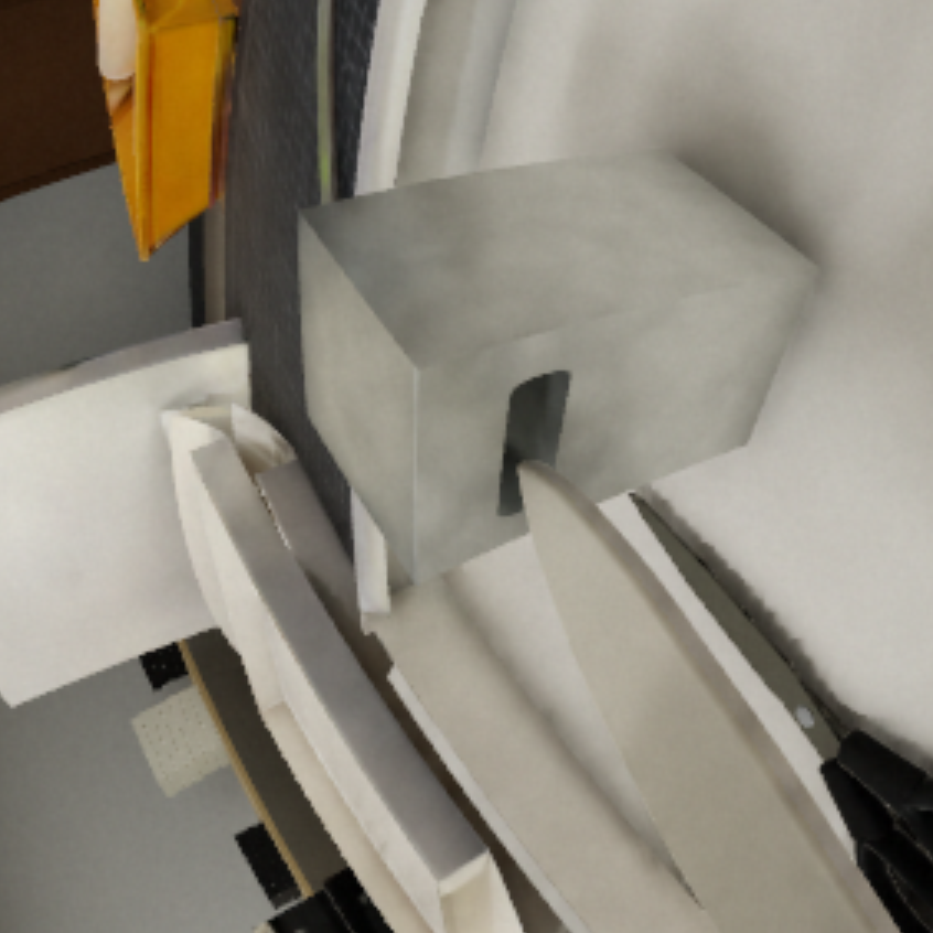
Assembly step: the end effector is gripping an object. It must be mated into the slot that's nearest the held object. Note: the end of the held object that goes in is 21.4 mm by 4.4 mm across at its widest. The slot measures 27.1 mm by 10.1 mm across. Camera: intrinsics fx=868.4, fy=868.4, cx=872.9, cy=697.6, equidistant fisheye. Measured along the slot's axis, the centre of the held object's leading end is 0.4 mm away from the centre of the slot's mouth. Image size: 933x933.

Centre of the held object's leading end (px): [527, 461]
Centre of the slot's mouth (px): [531, 447]
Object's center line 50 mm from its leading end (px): [685, 746]
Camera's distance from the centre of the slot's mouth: 13.1 cm
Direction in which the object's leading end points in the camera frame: [-0.54, -0.81, 0.21]
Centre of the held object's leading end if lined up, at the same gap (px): [533, 449]
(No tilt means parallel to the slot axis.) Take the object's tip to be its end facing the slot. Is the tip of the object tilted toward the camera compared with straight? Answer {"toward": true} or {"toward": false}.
{"toward": false}
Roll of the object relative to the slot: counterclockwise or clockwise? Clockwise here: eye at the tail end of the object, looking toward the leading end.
Clockwise
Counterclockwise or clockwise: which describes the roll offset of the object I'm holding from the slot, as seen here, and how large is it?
Clockwise, 15°.
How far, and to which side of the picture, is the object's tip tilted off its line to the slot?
10° to the right
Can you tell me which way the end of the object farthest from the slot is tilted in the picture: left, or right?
Left
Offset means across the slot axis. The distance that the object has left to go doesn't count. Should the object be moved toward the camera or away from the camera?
toward the camera
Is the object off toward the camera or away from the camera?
away from the camera
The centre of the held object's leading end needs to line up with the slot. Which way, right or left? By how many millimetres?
Right, 1.8 mm
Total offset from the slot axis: 2.3 mm
